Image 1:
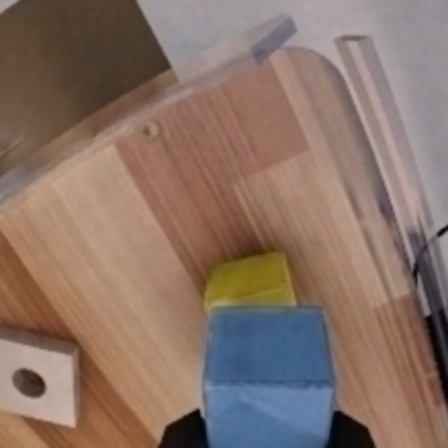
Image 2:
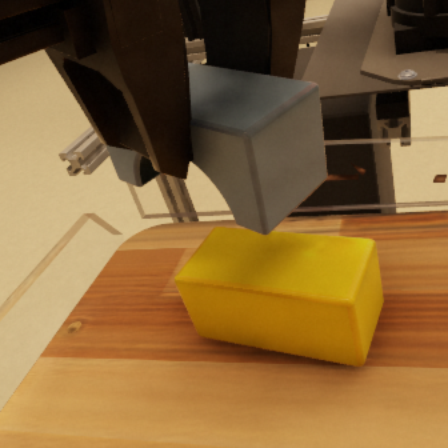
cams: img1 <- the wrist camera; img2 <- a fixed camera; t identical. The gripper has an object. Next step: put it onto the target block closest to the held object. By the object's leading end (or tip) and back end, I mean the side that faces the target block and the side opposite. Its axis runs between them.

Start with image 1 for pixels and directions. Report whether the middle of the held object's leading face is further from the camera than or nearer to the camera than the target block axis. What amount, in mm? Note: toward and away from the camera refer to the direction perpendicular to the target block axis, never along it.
nearer, 13 mm
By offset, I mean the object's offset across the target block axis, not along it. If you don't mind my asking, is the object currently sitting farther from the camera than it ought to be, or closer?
closer
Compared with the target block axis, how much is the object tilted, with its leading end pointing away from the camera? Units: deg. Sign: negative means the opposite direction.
-5
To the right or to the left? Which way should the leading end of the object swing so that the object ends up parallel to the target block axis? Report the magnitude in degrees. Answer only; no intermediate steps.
0°
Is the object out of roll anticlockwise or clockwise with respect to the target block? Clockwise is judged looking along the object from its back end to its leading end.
clockwise
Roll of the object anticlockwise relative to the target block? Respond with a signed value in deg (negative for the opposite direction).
-14
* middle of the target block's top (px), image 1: [265, 366]
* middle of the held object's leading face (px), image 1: [265, 387]
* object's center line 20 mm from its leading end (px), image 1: [266, 440]
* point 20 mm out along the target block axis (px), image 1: [266, 403]
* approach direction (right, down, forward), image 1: [-0.01, -0.54, 0.84]
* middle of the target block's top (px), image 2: [272, 257]
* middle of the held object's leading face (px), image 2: [218, 180]
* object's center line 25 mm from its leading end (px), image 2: [199, 103]
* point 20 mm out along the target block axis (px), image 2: [257, 205]
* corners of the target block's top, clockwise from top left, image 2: [213, 224], [376, 236], [351, 303], [170, 278]
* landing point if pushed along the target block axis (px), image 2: [241, 249]
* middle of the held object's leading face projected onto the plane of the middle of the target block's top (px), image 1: [263, 336]
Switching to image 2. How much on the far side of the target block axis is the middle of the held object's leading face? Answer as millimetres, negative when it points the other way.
9
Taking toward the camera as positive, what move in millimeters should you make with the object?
9 mm
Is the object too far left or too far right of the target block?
left
